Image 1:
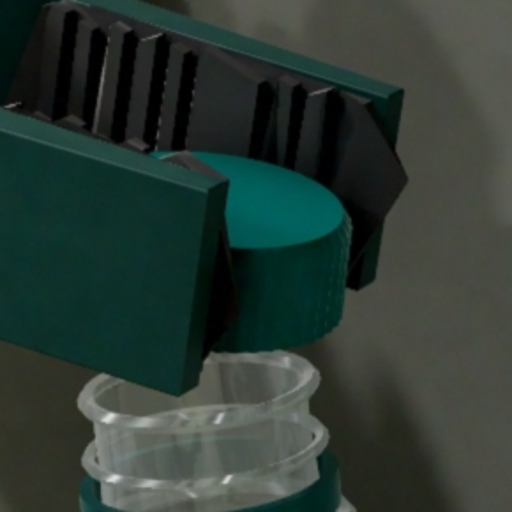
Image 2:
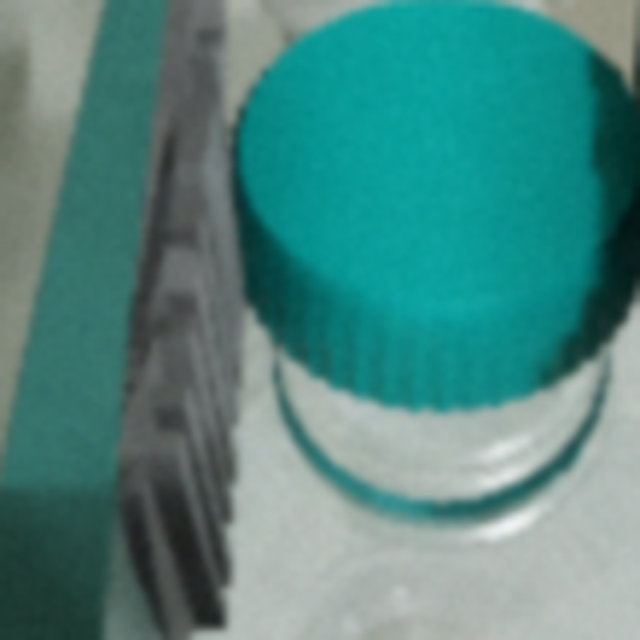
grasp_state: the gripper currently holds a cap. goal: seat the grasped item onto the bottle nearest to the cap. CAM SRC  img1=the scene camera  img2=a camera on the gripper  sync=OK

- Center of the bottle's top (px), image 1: (197, 381)
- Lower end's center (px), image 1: (202, 296)
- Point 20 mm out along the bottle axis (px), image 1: (178, 213)
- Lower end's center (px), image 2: (442, 238)
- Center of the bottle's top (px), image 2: (442, 308)
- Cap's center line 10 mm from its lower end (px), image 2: (441, 154)
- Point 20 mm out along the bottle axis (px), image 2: (445, 207)
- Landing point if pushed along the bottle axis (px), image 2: (440, 287)
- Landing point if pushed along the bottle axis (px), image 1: (211, 382)
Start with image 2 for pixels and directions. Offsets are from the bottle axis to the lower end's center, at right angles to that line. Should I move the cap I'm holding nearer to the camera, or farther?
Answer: I should move it nearer.
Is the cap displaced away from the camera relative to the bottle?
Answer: Yes
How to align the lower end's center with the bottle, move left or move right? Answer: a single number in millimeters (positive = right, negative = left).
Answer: 0
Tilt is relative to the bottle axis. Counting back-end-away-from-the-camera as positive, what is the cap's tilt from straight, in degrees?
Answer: 14 degrees
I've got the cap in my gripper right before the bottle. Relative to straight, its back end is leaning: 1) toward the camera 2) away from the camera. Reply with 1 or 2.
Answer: 2
